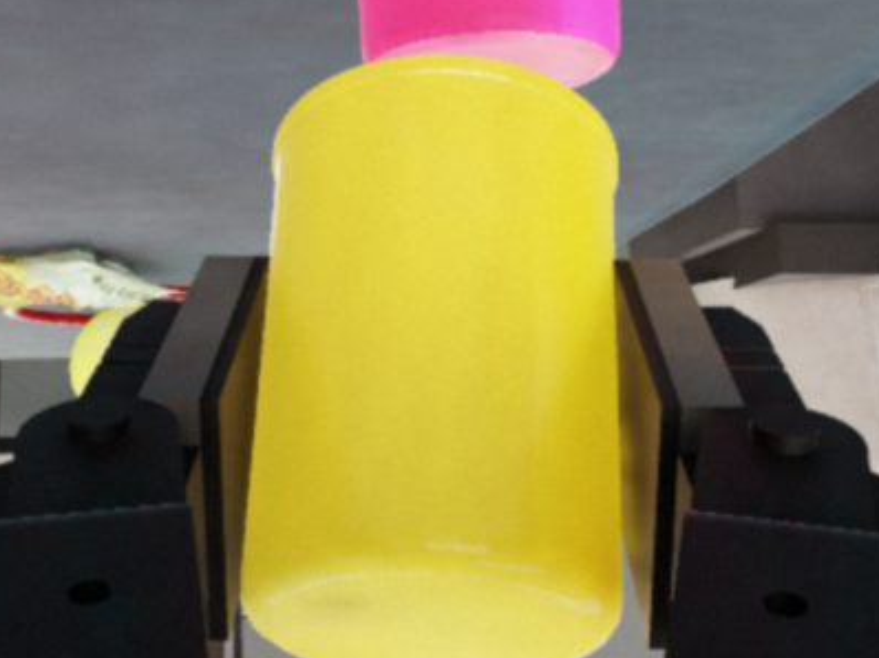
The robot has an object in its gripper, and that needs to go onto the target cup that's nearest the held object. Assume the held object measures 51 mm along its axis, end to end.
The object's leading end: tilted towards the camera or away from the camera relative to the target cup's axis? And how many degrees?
24° away
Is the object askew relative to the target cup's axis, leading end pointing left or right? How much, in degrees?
3° right
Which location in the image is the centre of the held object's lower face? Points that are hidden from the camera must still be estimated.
(444, 163)
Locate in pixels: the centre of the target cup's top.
(491, 73)
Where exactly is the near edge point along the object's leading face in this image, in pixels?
(442, 52)
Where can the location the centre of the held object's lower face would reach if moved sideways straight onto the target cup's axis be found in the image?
(495, 162)
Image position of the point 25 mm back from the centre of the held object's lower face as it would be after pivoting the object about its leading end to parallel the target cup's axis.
(452, 395)
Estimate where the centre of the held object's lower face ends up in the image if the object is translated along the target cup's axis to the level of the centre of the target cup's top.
(441, 74)
